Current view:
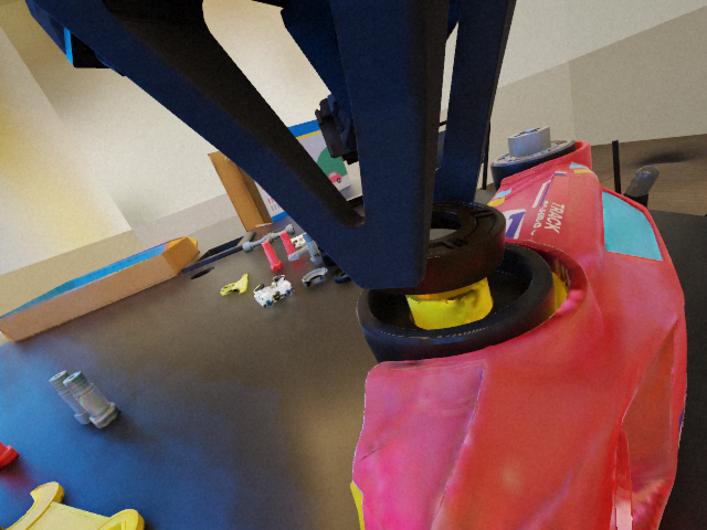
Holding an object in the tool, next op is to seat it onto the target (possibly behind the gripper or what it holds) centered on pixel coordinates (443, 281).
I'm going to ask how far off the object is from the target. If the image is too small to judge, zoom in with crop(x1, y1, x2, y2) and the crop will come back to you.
crop(300, 130, 510, 340)
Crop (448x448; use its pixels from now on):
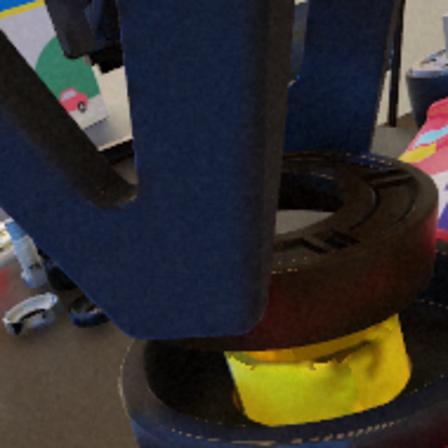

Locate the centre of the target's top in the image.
(304,321)

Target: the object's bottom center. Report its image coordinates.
(257,266)

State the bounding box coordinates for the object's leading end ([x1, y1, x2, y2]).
[103, 207, 434, 353]

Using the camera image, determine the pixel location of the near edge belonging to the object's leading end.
(275,352)

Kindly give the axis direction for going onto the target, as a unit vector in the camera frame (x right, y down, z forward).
[0.34, 0.88, 0.34]

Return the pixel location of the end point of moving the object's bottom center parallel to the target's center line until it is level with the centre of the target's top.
(271,314)

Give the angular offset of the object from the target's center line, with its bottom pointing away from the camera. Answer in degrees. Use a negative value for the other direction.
3

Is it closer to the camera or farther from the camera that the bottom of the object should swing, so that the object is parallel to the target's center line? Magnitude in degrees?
closer, 3°

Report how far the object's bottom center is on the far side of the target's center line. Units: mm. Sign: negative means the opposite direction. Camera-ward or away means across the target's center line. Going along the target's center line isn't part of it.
4.1

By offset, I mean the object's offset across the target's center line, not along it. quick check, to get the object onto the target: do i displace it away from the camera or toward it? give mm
toward the camera, 4.1 mm

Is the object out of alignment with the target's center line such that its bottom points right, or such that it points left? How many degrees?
left, 9°

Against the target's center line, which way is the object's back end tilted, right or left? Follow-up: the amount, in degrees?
right, 9°
